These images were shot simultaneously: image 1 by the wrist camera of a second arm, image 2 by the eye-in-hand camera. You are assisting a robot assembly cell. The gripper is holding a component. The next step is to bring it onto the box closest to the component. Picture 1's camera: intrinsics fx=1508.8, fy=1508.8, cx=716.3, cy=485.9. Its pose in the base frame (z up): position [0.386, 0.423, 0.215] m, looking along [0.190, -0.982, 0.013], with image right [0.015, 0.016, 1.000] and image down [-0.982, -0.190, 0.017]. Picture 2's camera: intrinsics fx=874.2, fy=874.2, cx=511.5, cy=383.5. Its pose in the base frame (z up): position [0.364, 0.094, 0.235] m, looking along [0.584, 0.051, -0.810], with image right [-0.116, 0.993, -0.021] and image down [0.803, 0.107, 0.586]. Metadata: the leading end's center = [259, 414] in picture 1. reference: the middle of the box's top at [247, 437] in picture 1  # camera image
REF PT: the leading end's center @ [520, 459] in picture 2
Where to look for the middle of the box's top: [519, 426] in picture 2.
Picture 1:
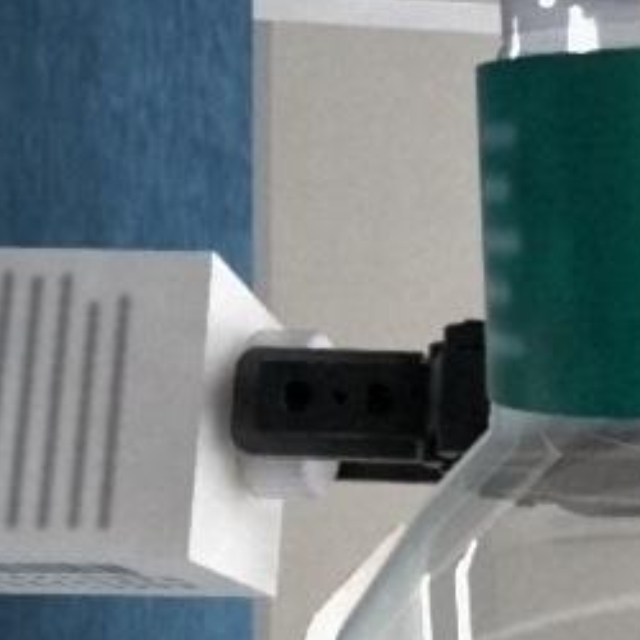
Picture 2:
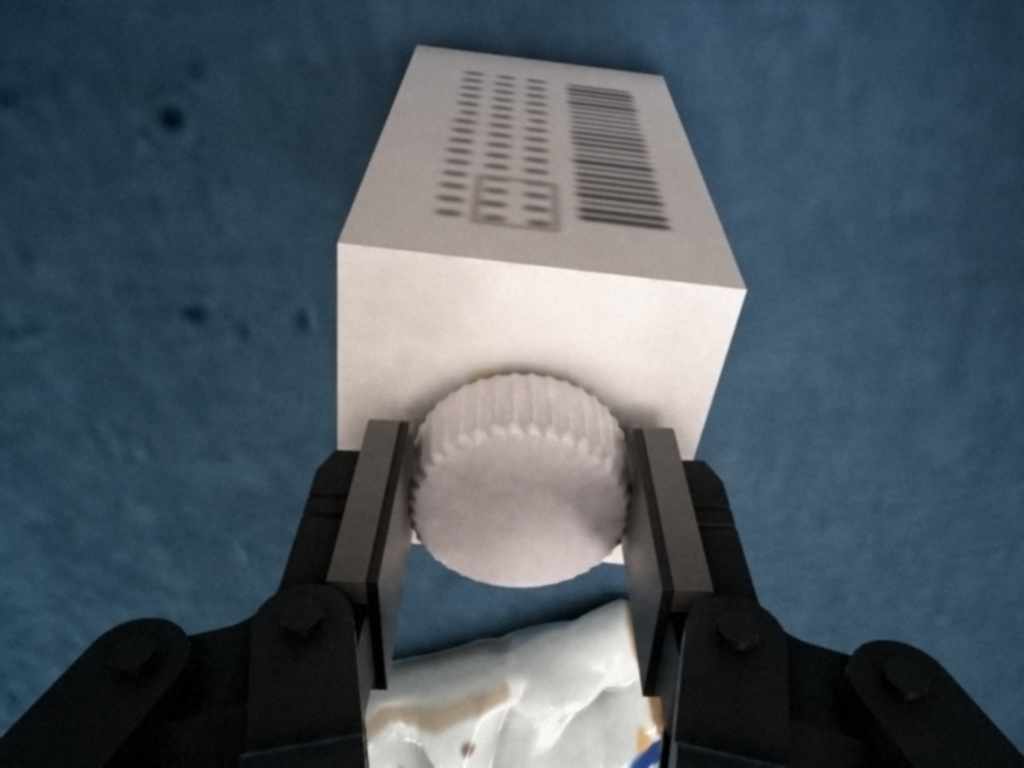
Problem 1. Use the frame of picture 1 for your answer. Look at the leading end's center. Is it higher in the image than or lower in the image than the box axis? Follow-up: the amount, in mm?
higher, 5.1 mm
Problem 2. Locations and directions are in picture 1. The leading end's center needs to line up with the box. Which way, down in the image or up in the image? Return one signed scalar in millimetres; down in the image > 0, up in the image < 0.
5.1
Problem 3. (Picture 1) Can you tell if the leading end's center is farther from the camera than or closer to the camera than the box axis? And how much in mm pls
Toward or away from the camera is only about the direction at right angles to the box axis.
farther, 0.4 mm
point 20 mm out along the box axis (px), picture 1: [339, 439]
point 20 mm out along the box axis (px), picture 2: [517, 508]
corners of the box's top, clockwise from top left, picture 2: [336, 241], [748, 288], [659, 568], [336, 536]
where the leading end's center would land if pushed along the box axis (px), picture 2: [520, 449]
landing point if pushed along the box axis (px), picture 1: [247, 414]
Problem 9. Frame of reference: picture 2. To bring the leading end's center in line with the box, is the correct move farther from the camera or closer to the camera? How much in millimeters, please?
closer, 5.1 mm
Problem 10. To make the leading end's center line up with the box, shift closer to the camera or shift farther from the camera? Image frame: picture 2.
closer
